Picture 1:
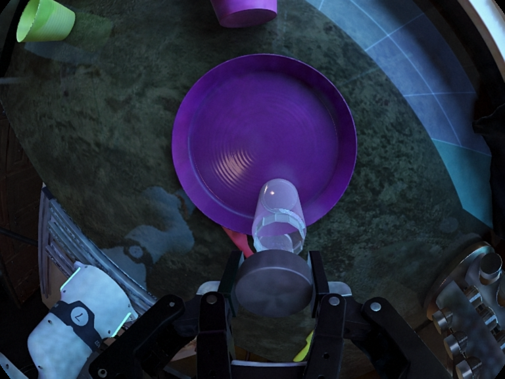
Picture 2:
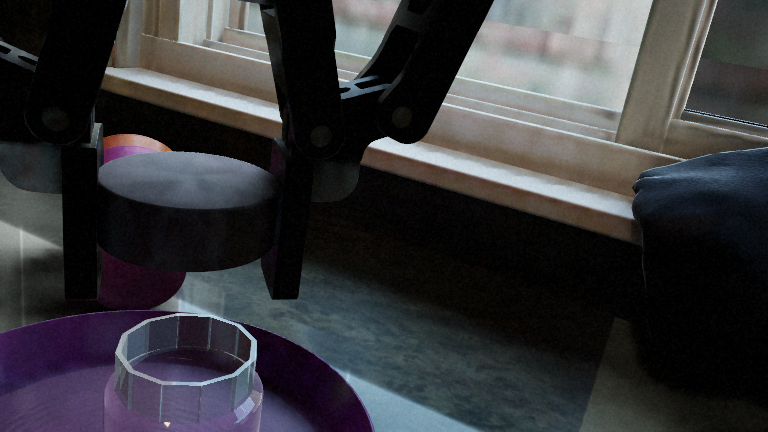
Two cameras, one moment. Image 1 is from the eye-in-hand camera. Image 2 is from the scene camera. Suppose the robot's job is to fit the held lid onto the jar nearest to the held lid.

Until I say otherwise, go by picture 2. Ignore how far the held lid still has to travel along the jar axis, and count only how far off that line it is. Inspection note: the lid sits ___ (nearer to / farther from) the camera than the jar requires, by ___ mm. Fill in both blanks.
Nearer to, 2.6 mm

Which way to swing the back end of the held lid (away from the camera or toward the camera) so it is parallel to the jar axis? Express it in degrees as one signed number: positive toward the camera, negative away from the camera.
-1

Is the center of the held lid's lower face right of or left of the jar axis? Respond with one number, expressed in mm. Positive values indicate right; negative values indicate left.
-2.2

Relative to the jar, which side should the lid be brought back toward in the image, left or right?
Right
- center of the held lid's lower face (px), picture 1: x=274, y=277
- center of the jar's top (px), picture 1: x=279, y=242
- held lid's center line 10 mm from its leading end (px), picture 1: x=274, y=289
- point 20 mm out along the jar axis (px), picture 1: x=278, y=259
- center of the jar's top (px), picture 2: x=189, y=346
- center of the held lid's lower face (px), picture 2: x=187, y=233
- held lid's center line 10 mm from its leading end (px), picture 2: x=189, y=196
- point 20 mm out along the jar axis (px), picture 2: x=193, y=279
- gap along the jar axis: 33.9 mm
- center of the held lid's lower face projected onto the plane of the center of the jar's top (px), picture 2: x=180, y=351
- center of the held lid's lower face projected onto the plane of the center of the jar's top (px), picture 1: x=275, y=245
